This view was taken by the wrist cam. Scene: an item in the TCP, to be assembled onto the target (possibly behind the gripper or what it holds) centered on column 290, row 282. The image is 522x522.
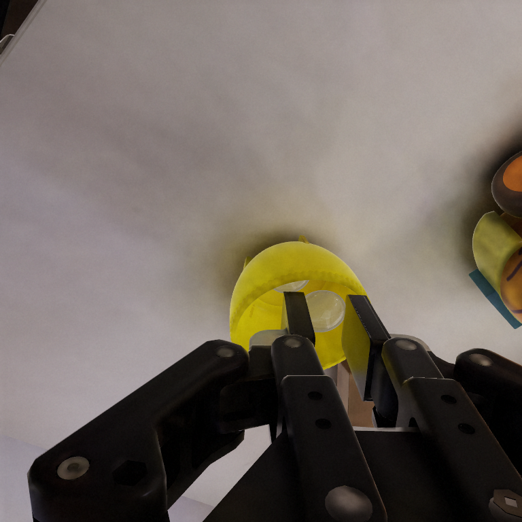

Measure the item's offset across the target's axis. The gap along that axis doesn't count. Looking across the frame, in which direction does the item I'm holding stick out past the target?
To the right.

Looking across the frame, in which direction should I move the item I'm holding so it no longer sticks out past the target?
To the left.

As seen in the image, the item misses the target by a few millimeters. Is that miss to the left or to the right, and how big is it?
To the right, 8.7 mm

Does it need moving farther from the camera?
Yes.

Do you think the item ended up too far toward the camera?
Yes

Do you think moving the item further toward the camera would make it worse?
Yes

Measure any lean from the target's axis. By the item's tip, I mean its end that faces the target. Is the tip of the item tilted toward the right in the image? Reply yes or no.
yes

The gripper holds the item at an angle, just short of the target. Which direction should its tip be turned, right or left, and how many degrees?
Left, 6.4 degrees
